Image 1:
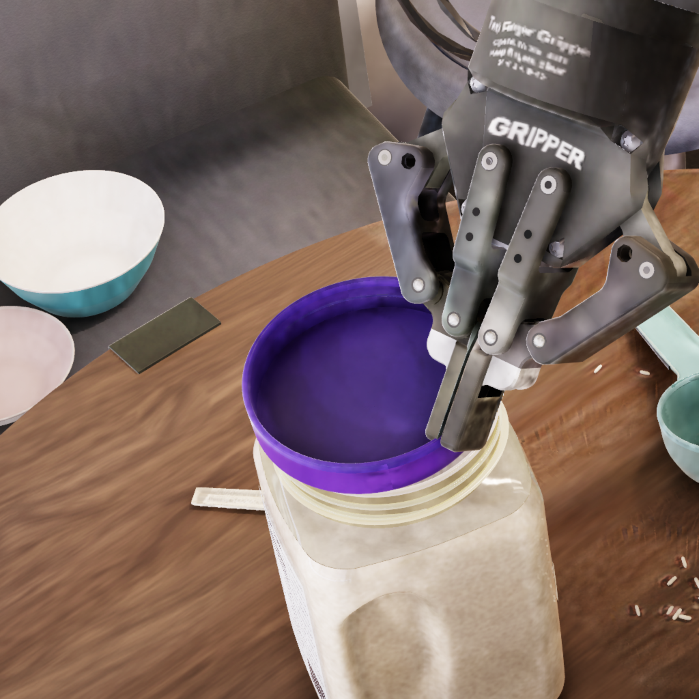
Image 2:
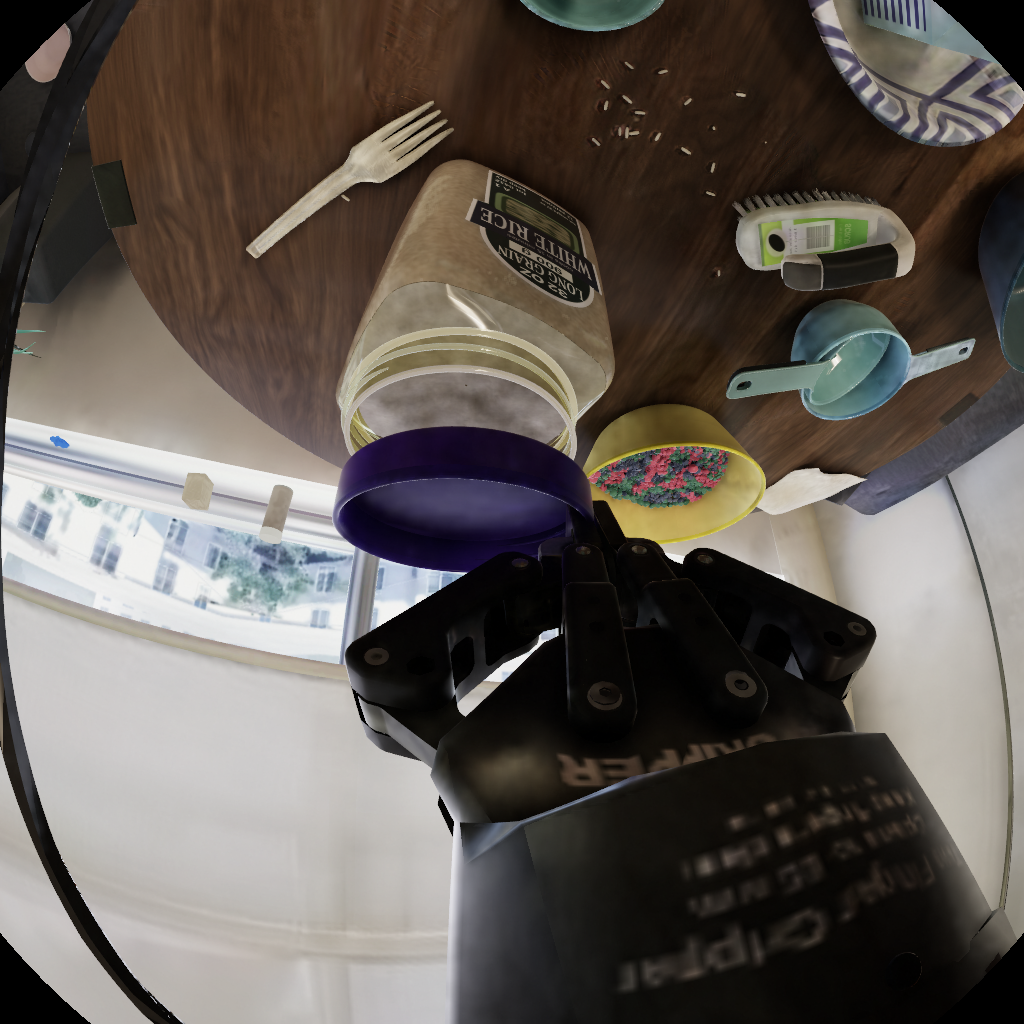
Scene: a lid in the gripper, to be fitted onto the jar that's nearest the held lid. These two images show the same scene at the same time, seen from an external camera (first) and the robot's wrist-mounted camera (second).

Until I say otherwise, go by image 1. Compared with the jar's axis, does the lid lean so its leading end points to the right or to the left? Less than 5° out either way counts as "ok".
ok
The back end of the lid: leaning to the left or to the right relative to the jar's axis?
left
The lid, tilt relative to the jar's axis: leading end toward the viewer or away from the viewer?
away
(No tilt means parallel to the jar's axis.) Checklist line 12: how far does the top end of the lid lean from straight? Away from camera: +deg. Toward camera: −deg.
-4°
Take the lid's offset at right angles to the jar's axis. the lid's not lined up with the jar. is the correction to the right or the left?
to the right
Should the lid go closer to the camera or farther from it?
Farther
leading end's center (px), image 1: (372, 398)
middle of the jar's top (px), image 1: (384, 408)
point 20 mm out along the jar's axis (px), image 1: (377, 370)
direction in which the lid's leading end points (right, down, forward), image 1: [0.16, 0.67, 0.72]
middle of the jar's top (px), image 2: (458, 451)
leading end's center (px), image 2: (465, 494)
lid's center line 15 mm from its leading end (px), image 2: (464, 532)
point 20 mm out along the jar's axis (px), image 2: (454, 498)
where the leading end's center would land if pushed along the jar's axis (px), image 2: (468, 463)
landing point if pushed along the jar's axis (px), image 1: (376, 424)
